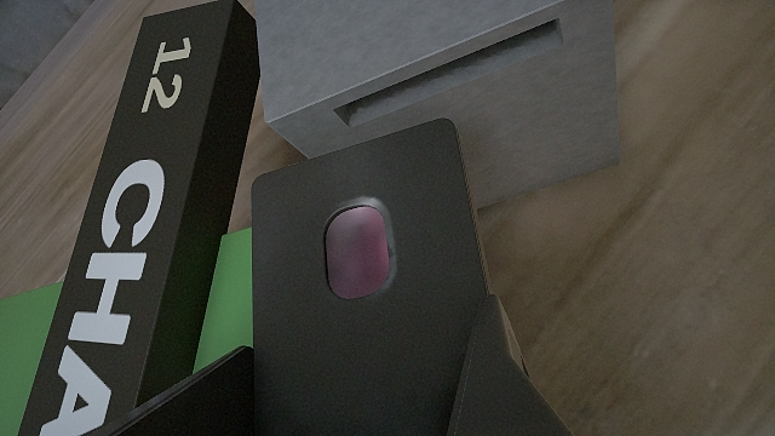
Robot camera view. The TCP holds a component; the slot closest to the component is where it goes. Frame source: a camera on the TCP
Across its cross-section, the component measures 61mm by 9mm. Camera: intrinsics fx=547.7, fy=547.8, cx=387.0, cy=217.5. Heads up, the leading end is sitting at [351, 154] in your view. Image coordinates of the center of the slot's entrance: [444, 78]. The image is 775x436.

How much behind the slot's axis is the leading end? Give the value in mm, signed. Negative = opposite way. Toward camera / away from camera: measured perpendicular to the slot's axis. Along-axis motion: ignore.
9.2

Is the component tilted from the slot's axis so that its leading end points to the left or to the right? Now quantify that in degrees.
3° right

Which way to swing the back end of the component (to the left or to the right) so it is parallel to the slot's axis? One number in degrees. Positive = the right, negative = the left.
3

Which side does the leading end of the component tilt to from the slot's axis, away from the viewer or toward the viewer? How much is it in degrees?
0°

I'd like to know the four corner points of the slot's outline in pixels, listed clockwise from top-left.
[332, 109], [559, 17], [564, 44], [349, 128]

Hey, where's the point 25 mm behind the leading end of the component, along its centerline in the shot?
[360, 236]

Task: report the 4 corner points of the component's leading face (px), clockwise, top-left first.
[252, 176], [449, 114], [458, 130], [269, 188]

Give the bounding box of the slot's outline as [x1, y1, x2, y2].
[332, 17, 564, 128]

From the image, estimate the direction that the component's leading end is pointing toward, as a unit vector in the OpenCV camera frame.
[-0.11, -0.91, 0.40]

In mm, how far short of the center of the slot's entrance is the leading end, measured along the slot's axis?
11.6 mm

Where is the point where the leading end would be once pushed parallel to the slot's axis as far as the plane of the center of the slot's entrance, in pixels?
[346, 120]

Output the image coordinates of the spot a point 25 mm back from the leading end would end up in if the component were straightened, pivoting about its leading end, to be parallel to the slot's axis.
[365, 235]
